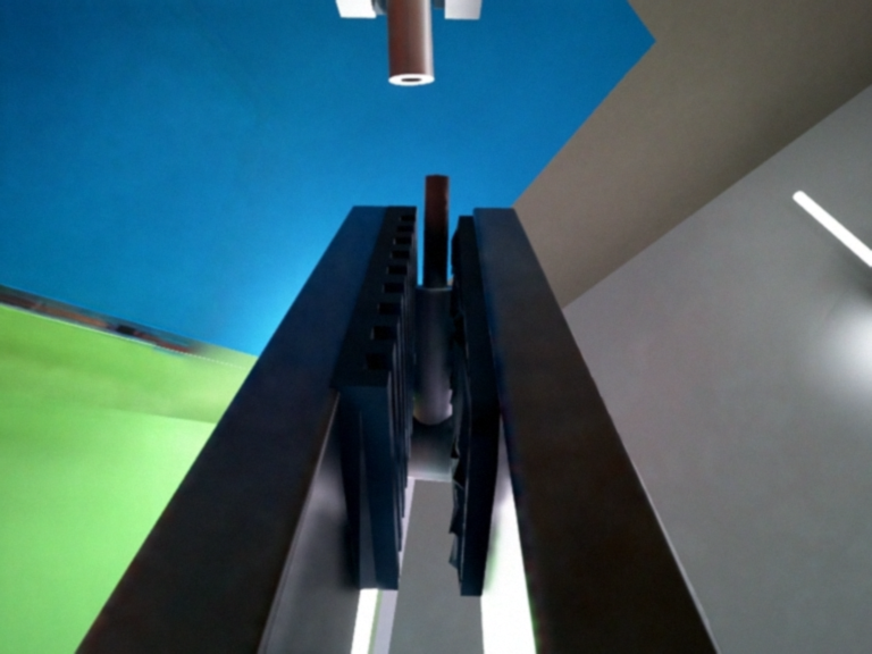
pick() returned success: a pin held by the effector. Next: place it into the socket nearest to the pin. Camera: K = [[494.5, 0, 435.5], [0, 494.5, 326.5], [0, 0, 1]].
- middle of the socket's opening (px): (411, 79)
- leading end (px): (437, 173)
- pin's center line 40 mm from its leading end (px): (431, 457)
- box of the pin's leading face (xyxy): [424, 172, 449, 175]
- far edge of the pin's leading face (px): (437, 175)
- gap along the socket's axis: 0.0138 m
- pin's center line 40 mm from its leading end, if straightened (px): (432, 455)

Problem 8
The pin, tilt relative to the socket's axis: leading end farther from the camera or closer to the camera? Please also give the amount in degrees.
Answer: farther, 1°

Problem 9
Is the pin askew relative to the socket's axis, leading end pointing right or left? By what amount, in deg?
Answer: 0°

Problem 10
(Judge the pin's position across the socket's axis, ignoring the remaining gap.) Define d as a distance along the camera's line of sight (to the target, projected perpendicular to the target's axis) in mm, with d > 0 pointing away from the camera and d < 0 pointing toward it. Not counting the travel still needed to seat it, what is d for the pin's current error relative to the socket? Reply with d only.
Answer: -10.4

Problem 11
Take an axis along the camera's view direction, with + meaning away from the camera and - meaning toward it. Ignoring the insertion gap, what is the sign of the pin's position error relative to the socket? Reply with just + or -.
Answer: -
